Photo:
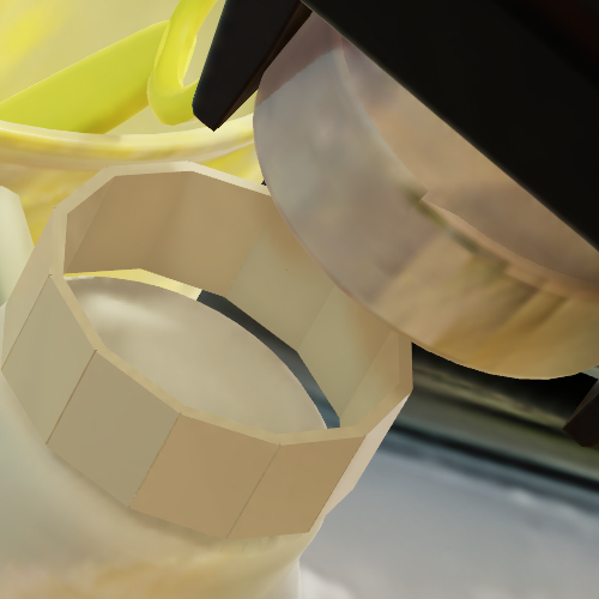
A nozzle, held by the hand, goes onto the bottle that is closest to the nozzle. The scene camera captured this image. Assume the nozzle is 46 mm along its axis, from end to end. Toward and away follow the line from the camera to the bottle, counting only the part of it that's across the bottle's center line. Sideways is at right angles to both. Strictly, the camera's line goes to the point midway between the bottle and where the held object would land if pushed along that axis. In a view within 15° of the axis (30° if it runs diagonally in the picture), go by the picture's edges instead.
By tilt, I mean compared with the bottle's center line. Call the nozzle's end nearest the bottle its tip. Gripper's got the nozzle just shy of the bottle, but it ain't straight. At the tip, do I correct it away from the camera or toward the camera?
Toward
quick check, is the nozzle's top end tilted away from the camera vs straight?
no
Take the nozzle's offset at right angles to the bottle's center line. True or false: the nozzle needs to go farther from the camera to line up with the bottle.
False
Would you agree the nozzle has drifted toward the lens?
No
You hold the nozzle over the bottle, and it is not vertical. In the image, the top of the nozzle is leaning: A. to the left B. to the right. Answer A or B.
B
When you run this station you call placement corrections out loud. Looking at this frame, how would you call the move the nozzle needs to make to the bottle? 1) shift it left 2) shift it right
1
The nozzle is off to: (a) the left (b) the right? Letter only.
b
